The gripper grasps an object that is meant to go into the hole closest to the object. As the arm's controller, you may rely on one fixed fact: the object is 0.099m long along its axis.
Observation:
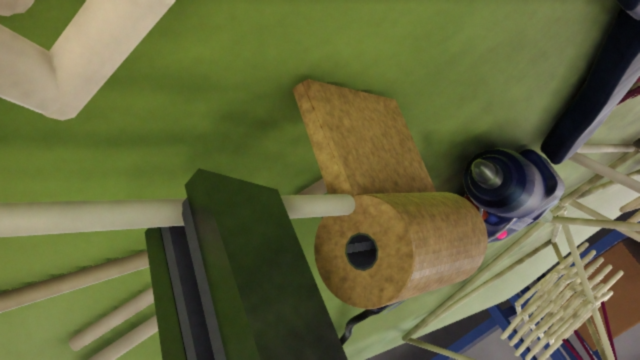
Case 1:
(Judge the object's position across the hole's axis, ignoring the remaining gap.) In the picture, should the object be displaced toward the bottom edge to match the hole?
Yes

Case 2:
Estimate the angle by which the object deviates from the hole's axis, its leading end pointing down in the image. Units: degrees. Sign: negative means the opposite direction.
1

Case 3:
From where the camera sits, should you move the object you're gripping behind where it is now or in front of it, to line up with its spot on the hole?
In front

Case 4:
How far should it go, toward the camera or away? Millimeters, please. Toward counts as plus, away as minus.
+1 mm

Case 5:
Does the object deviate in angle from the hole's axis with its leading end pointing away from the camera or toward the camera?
Toward

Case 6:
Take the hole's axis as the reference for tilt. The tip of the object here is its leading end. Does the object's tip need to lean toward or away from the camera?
It needs to lean away from the camera.

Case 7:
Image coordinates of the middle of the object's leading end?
(348, 204)

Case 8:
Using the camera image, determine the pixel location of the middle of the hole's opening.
(361, 251)

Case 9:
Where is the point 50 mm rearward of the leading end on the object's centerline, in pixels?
(147, 213)

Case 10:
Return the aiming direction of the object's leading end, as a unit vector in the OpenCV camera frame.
[0.62, 0.00, 0.78]

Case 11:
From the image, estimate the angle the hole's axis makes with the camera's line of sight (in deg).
30°

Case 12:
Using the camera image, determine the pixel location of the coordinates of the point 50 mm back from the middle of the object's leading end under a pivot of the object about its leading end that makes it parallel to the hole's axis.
(171, 212)

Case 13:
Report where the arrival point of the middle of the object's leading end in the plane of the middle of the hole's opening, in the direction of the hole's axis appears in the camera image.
(352, 204)

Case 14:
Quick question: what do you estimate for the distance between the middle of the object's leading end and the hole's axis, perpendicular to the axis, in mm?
10 mm
